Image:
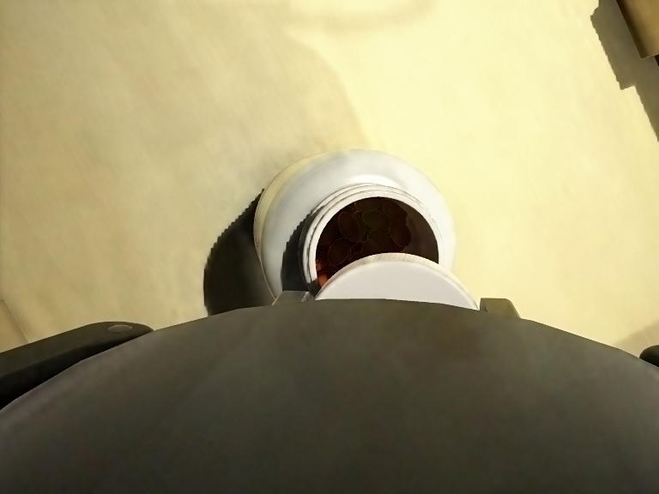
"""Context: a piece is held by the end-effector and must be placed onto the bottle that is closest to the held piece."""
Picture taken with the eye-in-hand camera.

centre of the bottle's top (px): (377, 259)
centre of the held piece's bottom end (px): (393, 341)
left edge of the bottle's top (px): (307, 260)
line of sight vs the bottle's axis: 12.7 degrees
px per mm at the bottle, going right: 3.9
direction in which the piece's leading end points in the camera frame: [0.10, -0.12, 0.99]
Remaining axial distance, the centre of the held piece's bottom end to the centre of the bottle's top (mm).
Unclear when looking along the axis: roughly 18 to 39 mm. A look from the side would settle it.
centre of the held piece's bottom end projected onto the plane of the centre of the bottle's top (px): (375, 321)
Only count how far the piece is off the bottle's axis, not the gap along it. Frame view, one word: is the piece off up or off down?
down
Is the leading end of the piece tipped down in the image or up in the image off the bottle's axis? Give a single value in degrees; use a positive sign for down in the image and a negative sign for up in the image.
-0.9
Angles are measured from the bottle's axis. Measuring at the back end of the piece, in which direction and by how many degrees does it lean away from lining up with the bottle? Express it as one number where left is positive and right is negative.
+12.8°
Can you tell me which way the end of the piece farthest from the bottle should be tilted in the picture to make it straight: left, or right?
Right
